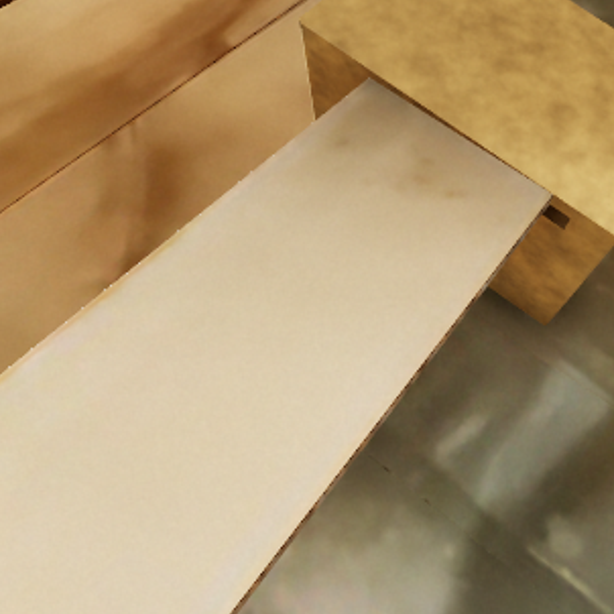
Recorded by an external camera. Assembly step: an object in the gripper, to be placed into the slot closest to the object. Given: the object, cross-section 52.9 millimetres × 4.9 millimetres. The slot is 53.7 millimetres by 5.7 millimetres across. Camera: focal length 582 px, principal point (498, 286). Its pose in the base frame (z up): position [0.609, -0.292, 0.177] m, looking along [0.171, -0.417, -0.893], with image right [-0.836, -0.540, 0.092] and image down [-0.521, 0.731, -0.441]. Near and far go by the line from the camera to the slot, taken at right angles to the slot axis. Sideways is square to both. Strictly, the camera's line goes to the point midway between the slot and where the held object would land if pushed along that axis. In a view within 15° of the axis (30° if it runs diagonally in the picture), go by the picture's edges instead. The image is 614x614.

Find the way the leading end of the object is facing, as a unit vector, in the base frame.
[0.04, -0.99, -0.14]

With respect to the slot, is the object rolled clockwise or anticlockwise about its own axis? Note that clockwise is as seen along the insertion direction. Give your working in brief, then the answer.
Across its leading end, its midline runs from (368, 84) to (552, 198)
Matched to the slot, that would run from (368, 81) to (551, 200)
So it's rolled about 2° anticlockwise
Final answer: Anticlockwise

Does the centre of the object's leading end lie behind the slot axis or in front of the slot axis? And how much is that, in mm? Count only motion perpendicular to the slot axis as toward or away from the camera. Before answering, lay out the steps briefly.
Leading end at (459, 140), slot at (477, 162)
Gap along the axis ≈ 0.5 mm
Pushed straight in, it lands at (460, 139)
Its miss has a component of 5.7 px toward the viewer
Scale that way ≈ 2.26 px/mm
Offset = 5.7 / 2.26 = 2.5 mm
Final answer: 2.5 mm in front

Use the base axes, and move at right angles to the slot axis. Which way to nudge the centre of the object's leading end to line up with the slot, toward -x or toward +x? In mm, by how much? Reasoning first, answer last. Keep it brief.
Move to the right ≈ 6.7 mm, along [-0.92, 0.00, -0.39]
Move away from the viewer ≈ 2.5 mm, along [0.39, 0.00, -0.92]
x: 6.7 × -0.92 + 2.5 × 0.39 = -5.2 mm
Final answer: 5.2 mm -x

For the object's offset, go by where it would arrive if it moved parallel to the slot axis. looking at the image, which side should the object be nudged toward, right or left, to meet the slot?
right

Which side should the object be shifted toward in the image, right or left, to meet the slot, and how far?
Right, 6.7 mm

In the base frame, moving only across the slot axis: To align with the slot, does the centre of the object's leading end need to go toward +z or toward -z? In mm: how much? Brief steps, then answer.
Move to the right ≈ 6.7 mm, along [-0.92, 0.00, -0.39]
Move away from the viewer ≈ 2.5 mm, along [0.39, 0.00, -0.92]
z: 6.7 × -0.39 + 2.5 × -0.92 = -4.9 mm
Final answer: 4.9 mm -z

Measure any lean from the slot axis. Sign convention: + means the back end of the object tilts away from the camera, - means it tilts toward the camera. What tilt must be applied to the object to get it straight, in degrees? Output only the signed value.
+8

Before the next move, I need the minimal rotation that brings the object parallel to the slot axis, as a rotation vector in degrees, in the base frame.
[-8, 0, -2]
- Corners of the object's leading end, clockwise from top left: (369, 76), (555, 192), (549, 204), (368, 92)
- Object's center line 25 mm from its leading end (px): (398, 203)
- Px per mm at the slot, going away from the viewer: 2.2
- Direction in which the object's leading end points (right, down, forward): [0.49, -0.68, 0.54]
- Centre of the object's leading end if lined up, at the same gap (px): (475, 164)
